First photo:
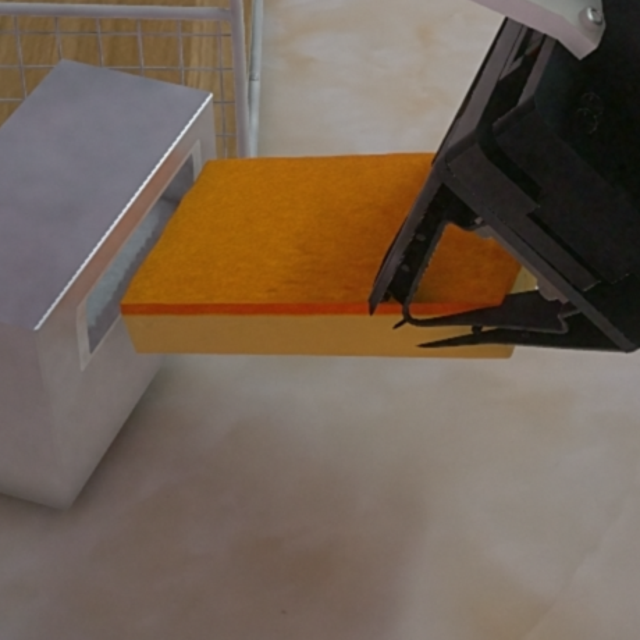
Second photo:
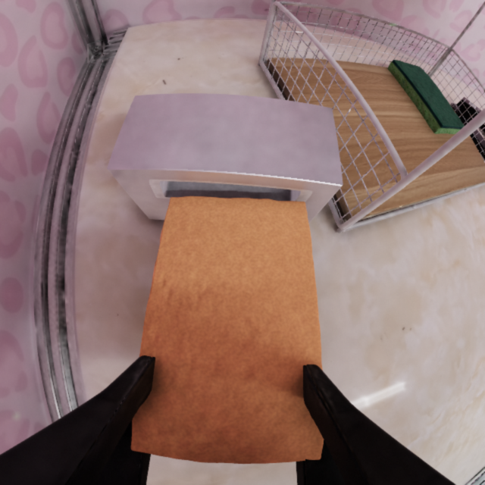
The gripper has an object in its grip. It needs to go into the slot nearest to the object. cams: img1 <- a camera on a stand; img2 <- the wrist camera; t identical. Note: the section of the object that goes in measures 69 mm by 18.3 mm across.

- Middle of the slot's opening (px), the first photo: (143, 249)
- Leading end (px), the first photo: (171, 252)
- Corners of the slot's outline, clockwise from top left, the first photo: (192, 152), (196, 203), (90, 355), (82, 301)
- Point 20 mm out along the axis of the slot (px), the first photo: (207, 265)
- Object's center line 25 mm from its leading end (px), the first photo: (248, 252)
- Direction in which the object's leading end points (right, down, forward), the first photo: [-0.95, 0.01, 0.32]
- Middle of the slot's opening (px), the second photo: (227, 193)
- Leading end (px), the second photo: (235, 208)
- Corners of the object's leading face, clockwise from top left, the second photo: (167, 194), (305, 200), (297, 222), (173, 216)
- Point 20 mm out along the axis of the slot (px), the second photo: (224, 230)
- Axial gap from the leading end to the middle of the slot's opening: 6.6 mm
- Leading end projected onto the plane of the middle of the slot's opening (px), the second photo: (236, 196)
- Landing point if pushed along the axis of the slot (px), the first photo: (151, 247)

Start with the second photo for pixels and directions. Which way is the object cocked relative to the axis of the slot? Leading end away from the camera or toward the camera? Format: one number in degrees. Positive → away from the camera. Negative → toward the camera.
16

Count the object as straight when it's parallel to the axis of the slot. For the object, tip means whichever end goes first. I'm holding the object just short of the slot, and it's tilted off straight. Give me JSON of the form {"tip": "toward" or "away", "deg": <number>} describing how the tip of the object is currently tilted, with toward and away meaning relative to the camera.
{"tip": "away", "deg": 16}

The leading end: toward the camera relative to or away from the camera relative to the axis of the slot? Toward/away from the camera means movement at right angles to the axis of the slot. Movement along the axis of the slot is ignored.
Away

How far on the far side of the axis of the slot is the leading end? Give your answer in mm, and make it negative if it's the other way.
2.8

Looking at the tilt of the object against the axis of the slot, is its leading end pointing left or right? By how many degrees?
Left, 1°
